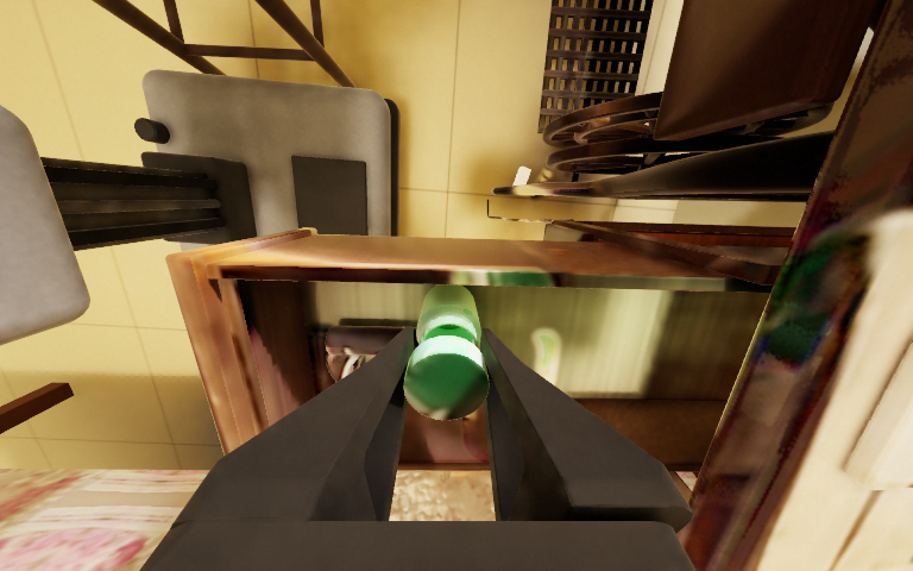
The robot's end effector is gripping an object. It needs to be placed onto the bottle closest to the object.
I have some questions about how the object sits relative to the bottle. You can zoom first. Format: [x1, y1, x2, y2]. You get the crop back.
[380, 300, 520, 440]
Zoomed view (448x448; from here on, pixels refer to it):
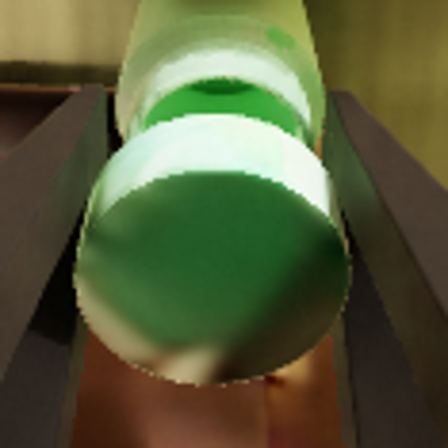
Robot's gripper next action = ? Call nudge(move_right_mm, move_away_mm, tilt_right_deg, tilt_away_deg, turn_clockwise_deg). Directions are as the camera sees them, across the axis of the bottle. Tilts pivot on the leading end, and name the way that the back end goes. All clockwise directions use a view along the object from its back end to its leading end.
nudge(0.6, -2.0, -1, -3, 0)
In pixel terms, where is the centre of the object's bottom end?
(213, 218)
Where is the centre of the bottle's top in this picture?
(219, 158)
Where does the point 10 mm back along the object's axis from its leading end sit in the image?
(213, 278)
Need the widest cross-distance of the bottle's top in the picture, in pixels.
194 px
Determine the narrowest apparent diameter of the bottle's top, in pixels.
167 px
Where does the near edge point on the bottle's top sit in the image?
(221, 69)
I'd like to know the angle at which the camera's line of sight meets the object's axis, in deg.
38°
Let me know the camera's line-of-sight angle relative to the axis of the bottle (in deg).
31°
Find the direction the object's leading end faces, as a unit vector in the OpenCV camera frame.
[-0.03, -0.36, 0.93]
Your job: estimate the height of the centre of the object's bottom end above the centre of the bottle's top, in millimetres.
10.2 mm
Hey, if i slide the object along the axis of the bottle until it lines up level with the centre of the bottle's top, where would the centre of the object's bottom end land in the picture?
(215, 171)
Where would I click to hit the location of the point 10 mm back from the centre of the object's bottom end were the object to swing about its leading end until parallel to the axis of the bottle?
(212, 274)
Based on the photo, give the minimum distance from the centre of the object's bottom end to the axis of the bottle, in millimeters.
2.1 mm
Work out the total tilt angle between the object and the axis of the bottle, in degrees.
3°
